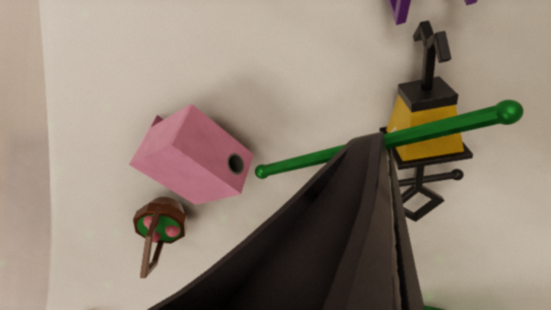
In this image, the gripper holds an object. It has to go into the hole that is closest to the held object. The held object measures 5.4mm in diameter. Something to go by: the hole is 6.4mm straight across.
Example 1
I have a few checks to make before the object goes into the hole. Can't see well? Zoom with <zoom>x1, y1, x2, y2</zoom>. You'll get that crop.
<zoom>200, 120, 320, 240</zoom>
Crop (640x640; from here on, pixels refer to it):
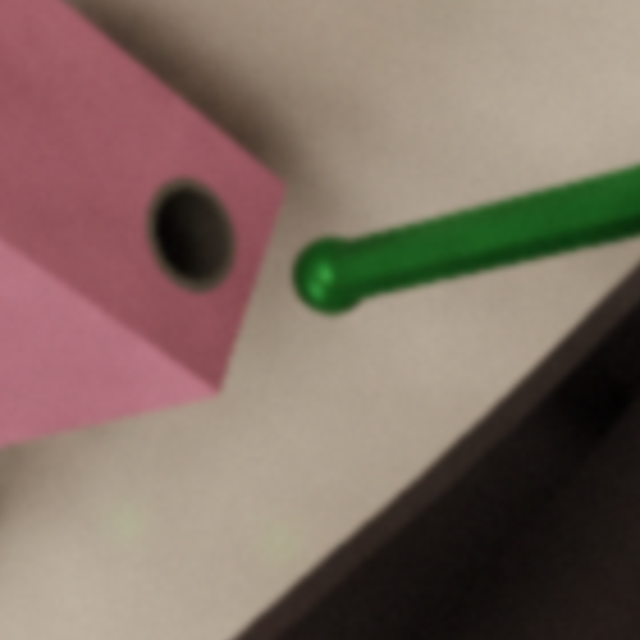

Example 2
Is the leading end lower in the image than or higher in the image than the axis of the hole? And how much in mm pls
5.3 mm lower

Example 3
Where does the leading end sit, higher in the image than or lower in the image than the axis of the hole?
Lower

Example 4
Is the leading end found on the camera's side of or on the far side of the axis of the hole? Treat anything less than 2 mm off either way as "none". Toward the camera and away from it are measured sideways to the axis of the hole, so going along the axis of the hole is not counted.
Far side

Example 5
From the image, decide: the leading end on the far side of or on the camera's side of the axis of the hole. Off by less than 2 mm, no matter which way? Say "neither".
Far side
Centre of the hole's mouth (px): [192, 234]
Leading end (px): [303, 282]
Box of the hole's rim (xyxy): [155, 188, 227, 281]
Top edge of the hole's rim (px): [178, 189]
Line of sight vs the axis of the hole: 44 degrees
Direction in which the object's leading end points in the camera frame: [-0.75, 0.21, 0.63]
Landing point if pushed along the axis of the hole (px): [265, 292]
